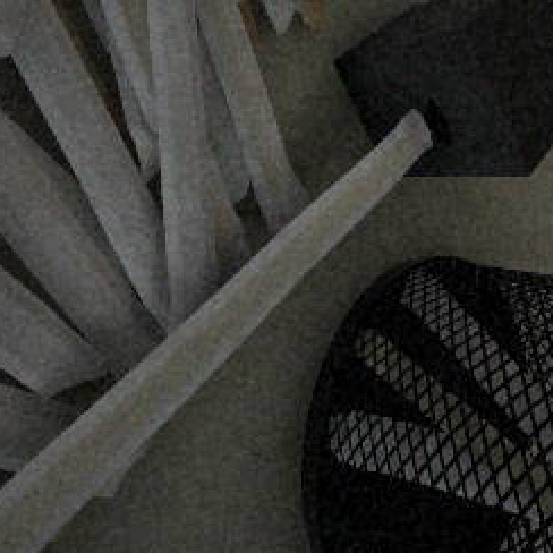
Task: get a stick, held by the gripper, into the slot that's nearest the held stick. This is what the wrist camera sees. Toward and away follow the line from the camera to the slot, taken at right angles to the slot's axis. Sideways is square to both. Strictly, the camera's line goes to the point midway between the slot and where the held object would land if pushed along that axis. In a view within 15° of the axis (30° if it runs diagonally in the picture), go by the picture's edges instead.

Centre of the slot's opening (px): (438, 122)
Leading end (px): (424, 125)
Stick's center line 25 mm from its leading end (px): (361, 186)
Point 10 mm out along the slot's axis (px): (415, 144)
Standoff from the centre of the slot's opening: 1.0 mm
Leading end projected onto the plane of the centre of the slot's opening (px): (426, 123)
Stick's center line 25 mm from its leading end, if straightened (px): (361, 185)

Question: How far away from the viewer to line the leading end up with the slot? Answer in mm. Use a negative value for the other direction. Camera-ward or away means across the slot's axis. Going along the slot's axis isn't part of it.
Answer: -3.3

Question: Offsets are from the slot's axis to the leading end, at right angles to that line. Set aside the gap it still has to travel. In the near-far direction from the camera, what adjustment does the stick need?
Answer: Move it nearer the camera.
